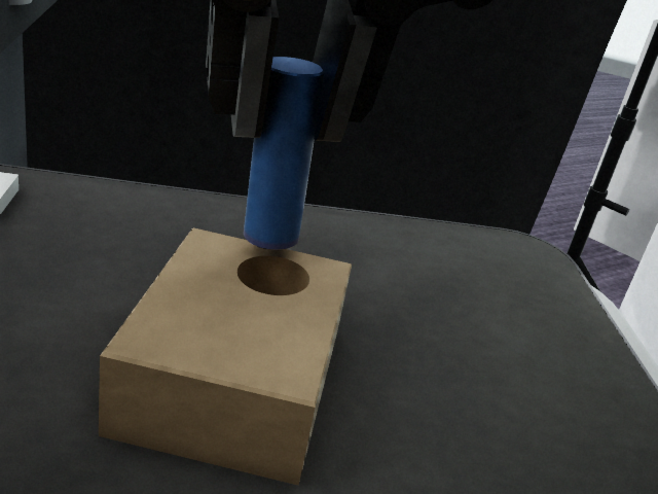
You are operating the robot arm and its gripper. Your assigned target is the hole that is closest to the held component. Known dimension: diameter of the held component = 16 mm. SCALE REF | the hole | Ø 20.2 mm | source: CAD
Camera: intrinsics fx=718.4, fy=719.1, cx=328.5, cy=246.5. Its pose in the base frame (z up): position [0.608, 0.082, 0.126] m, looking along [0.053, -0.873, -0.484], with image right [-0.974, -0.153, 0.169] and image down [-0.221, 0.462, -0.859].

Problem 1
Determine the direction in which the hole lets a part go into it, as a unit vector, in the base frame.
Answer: [0.00, 0.00, -1.00]

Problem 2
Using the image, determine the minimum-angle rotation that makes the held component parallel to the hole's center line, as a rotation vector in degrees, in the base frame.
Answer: [-1, -1, 0]

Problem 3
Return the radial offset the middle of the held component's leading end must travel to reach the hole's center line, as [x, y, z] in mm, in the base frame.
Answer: [-4.0, 11.5, 0.0]

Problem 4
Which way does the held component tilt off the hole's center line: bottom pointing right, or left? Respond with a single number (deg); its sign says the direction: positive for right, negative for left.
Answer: 0.9

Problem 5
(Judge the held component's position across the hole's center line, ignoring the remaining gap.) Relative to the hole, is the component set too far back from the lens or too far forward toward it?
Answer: Too far back from the lens, 12.0 mm.

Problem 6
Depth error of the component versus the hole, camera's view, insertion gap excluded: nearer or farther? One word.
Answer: farther

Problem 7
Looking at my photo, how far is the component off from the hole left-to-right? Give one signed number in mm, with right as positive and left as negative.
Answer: -2.3 mm

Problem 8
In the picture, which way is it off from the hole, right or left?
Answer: left
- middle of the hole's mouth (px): [273, 274]
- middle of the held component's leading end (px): [271, 237]
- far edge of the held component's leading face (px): [273, 225]
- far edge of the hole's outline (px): [276, 256]
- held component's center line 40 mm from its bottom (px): [288, 102]
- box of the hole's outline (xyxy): [237, 255, 309, 295]
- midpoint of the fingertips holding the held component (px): [288, 96]
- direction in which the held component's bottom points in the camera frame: [-0.15, 0.87, 0.46]
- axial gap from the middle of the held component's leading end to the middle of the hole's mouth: 4.9 mm
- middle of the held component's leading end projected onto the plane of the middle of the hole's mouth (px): [268, 252]
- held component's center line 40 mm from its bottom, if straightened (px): [291, 104]
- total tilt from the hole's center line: 1.7°
